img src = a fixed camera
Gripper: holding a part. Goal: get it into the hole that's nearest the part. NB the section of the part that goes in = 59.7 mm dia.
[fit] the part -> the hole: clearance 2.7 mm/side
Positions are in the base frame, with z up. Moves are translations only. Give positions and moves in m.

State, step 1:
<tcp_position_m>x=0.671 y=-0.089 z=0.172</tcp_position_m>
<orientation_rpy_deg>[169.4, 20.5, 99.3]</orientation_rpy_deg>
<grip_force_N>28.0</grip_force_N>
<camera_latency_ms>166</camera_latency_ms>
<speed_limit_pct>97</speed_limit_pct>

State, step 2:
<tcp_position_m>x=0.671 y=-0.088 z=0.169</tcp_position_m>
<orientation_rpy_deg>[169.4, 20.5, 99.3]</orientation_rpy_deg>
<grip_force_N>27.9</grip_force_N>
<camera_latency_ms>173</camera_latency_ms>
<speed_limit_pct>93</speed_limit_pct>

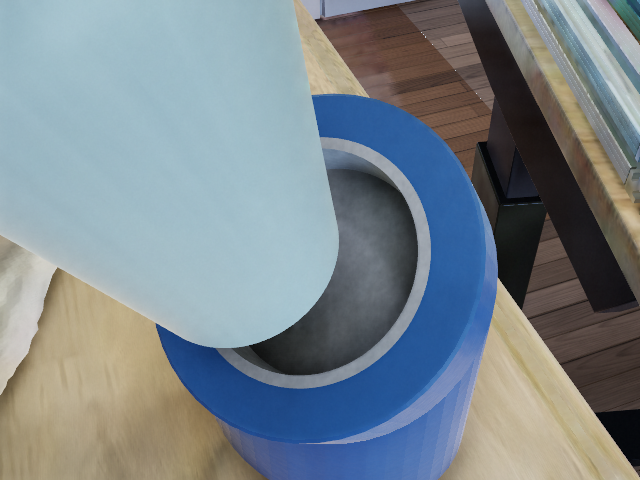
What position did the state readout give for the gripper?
x=0.671 y=-0.088 z=0.169
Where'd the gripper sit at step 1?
x=0.671 y=-0.089 z=0.172
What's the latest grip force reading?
27.9 N
